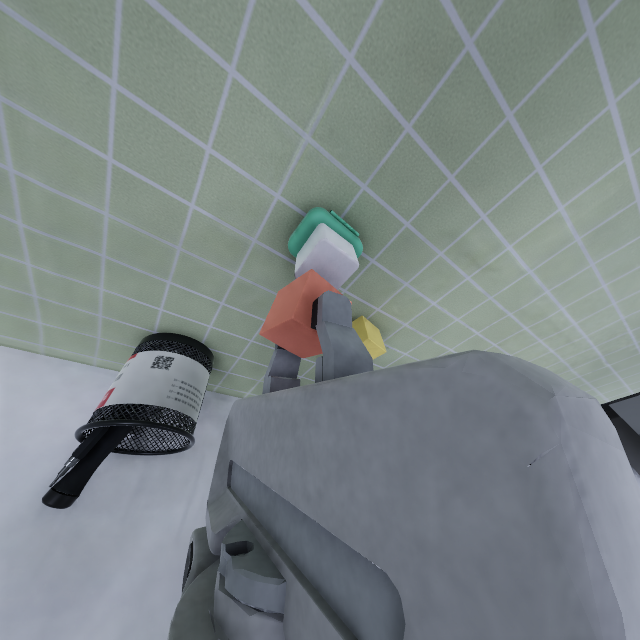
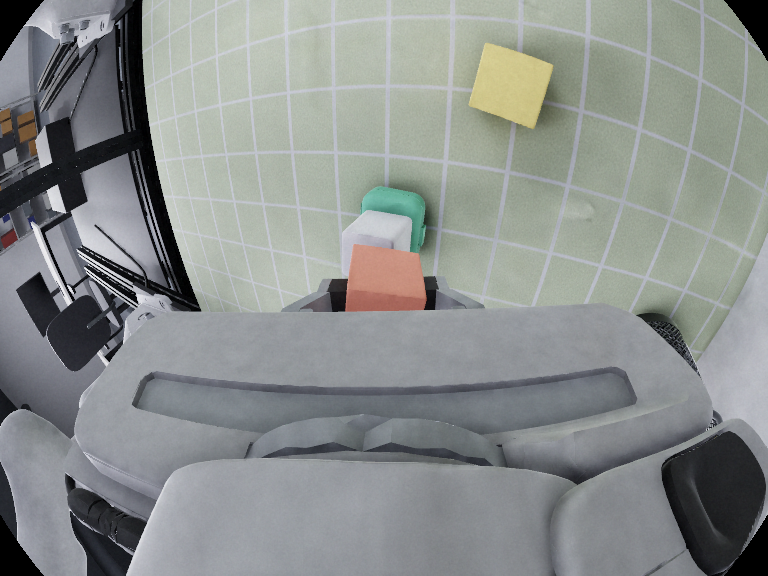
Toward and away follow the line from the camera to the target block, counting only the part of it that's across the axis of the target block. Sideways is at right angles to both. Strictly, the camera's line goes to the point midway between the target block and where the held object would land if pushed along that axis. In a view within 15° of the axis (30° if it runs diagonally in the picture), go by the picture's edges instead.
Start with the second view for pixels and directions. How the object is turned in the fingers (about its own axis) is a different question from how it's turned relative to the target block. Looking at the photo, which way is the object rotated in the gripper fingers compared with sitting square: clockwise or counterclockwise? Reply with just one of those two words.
clockwise

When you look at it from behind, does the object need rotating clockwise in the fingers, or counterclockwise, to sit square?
counterclockwise

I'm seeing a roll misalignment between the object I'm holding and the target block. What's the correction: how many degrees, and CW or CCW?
8° CCW

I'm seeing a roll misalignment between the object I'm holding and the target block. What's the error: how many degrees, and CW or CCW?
8° CW

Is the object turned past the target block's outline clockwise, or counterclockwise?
clockwise

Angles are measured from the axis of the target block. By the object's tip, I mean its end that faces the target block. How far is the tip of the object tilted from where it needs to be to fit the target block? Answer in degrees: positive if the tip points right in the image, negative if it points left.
-21°

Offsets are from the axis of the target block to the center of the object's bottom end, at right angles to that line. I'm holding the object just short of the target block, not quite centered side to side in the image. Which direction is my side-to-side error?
Rightward.
